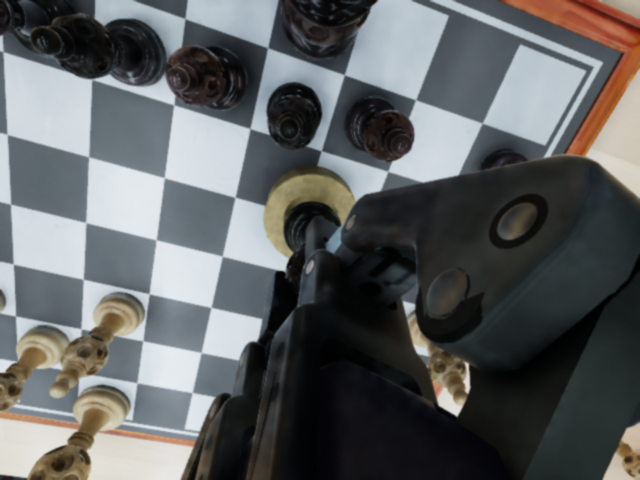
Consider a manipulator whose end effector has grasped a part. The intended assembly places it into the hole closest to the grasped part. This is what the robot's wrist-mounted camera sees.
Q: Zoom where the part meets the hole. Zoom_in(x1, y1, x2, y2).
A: zoom_in(250, 180, 360, 290)
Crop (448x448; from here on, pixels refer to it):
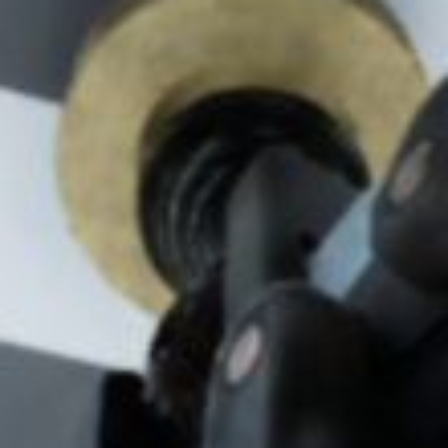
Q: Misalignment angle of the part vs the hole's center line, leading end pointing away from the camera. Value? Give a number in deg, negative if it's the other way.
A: -1
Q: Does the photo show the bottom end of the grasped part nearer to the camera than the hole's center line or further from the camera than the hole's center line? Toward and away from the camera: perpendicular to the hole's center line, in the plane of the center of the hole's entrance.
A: nearer
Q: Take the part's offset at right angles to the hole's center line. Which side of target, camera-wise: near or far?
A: Near.
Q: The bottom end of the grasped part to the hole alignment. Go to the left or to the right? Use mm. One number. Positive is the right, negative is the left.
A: -0.4
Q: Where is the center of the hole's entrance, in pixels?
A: [251, 169]
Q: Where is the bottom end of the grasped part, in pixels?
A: [256, 194]
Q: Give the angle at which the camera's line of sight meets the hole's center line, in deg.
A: 21
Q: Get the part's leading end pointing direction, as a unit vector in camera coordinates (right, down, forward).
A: [-0.03, -0.42, 0.91]
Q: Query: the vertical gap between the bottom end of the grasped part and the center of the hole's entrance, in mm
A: 15.1
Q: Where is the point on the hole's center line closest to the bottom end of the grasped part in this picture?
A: [254, 214]
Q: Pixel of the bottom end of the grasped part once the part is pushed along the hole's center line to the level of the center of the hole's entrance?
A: [253, 151]
